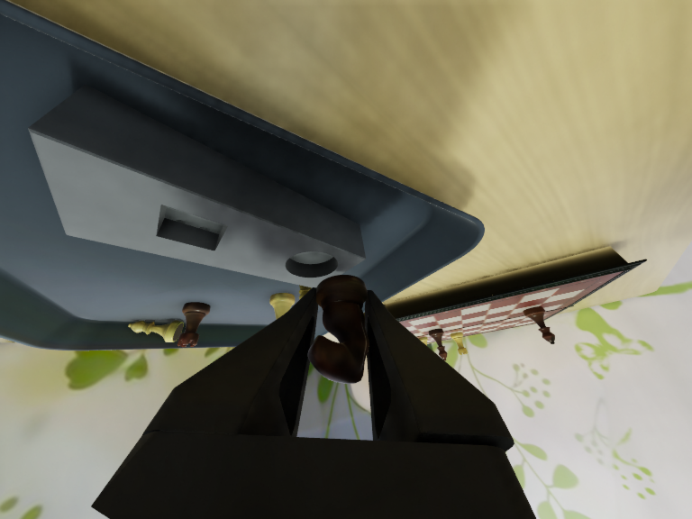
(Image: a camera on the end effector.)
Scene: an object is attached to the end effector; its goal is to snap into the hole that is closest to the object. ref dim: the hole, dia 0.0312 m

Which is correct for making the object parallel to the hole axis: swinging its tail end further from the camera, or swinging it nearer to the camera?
further

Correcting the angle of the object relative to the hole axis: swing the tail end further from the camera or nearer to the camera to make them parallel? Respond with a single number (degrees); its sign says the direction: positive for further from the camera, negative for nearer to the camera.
+8
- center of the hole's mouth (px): (312, 266)
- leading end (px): (341, 288)
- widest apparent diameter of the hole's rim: 53 px
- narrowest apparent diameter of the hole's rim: 26 px
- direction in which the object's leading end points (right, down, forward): [-0.10, -0.77, 0.63]
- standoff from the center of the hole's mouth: 16.2 mm
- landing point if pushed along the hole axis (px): (338, 263)
